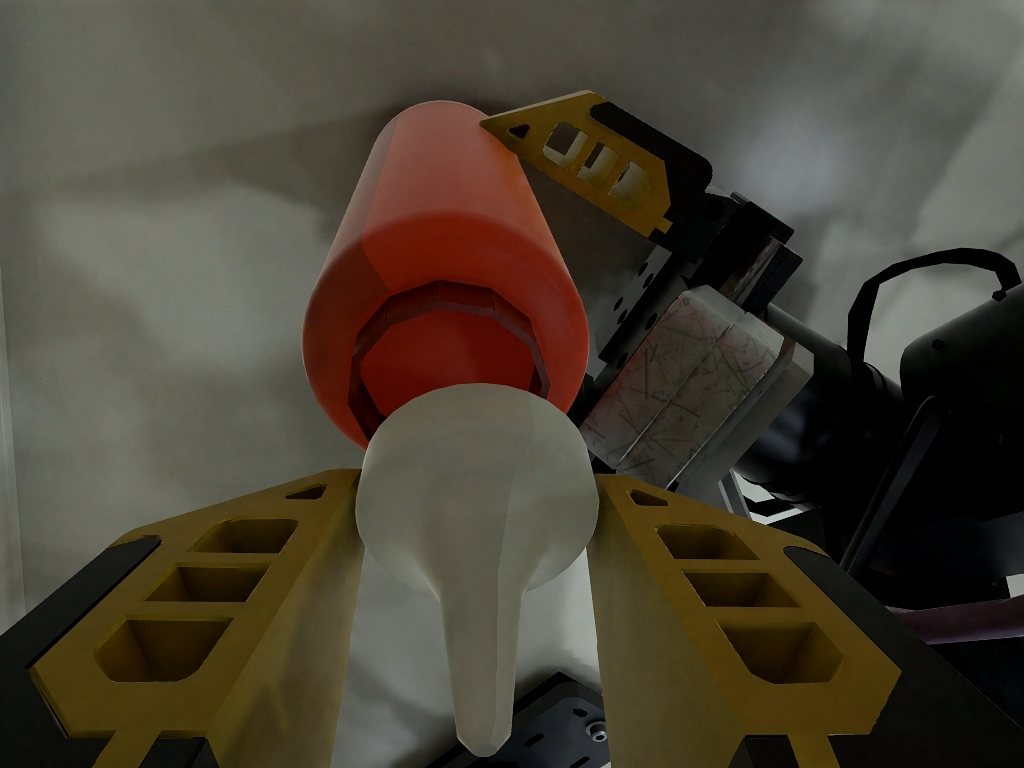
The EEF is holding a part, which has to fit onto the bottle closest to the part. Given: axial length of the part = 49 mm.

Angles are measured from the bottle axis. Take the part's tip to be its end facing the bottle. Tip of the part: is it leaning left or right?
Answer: Right.

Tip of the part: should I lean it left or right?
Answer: Left.

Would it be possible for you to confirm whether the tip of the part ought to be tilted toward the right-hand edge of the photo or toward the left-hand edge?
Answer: It ought to be tilted toward the left-hand edge.

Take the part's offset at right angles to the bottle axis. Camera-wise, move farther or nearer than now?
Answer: Nearer

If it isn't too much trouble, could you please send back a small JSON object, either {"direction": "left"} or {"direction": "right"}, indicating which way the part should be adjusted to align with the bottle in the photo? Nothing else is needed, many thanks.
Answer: {"direction": "left"}

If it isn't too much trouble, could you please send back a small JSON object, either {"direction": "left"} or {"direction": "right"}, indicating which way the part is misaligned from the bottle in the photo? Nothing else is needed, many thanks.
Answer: {"direction": "right"}

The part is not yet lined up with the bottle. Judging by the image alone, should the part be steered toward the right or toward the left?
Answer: Toward the left

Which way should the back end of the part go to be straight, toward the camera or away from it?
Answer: Toward the camera, by 2.8°.
